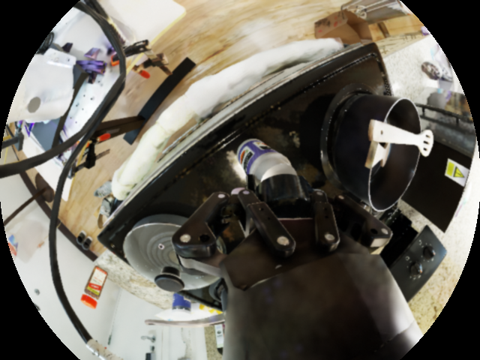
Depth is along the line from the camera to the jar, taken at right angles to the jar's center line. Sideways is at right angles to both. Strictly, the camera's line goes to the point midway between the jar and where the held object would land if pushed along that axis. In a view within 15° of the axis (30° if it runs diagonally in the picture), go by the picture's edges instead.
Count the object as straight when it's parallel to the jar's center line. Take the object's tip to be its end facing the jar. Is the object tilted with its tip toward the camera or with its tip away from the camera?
It's tilted 13° with its tip toward the camera.
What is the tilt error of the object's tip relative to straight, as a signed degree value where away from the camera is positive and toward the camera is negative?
-13°
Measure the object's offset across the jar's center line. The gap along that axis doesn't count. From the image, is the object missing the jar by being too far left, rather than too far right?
Yes
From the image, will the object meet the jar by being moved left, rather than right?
No
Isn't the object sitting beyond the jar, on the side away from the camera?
No
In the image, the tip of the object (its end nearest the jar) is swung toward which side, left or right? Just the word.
right
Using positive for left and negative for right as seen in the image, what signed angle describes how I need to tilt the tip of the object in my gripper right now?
25°
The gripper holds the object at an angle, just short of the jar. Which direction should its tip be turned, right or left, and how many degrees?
Left, 25 degrees
